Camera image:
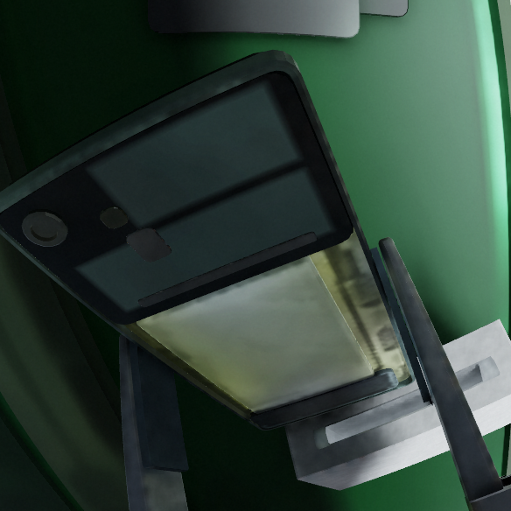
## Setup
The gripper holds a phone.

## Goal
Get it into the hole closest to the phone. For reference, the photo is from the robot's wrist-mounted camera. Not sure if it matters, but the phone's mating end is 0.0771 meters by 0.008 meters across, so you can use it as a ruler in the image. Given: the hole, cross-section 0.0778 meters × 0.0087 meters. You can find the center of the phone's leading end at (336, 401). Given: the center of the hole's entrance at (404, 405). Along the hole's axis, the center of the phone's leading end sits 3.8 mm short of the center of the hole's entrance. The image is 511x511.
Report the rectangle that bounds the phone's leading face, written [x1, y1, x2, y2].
[263, 368, 414, 431]

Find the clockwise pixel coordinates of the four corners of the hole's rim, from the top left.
(324, 427), (479, 362), (487, 379), (329, 444)

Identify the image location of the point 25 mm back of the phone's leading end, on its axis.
(320, 384)

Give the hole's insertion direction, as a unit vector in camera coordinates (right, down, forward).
[0.38, 0.51, 0.77]

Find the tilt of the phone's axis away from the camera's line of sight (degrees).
24.0

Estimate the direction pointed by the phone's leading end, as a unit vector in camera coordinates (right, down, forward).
[0.30, 0.56, 0.78]

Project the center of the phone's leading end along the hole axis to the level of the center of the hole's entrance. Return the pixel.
(339, 404)

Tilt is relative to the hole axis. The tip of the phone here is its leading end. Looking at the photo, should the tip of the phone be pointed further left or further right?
It should be pointed further right.

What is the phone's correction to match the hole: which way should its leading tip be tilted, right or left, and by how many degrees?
Right, 4.9 degrees

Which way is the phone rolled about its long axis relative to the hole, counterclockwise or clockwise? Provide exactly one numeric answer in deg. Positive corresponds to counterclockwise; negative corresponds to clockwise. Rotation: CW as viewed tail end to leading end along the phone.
-1.5

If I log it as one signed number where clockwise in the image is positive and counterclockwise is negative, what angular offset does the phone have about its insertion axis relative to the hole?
1.5°

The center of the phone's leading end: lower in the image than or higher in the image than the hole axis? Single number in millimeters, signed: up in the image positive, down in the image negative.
4.9

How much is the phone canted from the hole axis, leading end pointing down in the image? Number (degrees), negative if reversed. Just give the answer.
2.0

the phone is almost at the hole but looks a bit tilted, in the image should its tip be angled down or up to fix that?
its tip should be angled up.
